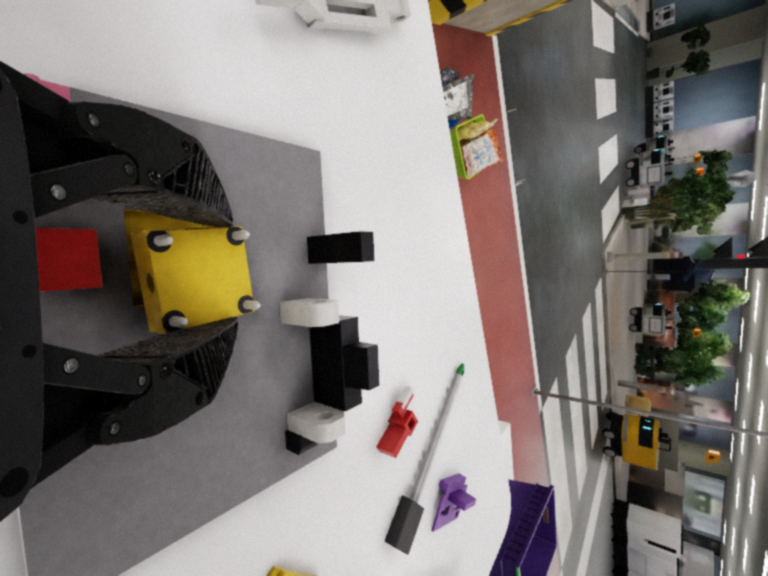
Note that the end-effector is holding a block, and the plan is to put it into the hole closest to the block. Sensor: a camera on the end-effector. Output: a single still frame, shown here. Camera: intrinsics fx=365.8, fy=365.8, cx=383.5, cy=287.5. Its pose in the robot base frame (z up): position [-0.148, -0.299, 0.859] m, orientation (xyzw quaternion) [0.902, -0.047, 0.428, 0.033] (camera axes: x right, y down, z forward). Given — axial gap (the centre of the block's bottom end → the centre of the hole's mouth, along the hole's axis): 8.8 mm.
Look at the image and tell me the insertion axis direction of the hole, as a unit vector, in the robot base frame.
[0.00, 0.00, -1.00]
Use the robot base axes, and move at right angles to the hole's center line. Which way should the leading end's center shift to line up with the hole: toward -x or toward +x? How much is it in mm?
0.6 mm +x
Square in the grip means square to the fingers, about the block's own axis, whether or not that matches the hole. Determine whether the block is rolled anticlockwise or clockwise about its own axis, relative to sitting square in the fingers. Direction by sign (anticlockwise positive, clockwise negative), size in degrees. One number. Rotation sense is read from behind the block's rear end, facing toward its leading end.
7.1
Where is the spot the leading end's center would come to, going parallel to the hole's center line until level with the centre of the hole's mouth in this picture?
(181, 276)
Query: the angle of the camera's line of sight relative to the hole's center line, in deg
22.0
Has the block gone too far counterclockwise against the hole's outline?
Yes
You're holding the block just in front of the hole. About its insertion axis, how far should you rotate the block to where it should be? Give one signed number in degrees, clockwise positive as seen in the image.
+4.5°
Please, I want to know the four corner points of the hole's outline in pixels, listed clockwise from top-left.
(122, 207), (221, 214), (228, 297), (133, 308)
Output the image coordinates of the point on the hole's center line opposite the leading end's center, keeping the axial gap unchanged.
(188, 256)
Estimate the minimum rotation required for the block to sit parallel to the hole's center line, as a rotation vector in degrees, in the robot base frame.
[1, -1, 0]
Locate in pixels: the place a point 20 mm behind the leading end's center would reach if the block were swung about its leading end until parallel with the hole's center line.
(207, 276)
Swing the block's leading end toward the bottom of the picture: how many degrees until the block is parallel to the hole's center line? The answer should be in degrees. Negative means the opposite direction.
-0.6
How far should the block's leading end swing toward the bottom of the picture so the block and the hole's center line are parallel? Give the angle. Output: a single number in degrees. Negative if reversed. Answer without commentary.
-0.6
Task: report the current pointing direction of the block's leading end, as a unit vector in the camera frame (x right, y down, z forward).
[-0.78, -0.01, 0.62]
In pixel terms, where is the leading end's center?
(189, 276)
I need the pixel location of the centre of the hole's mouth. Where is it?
(181, 257)
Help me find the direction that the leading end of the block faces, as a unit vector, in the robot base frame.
[-0.01, -0.01, -1.00]
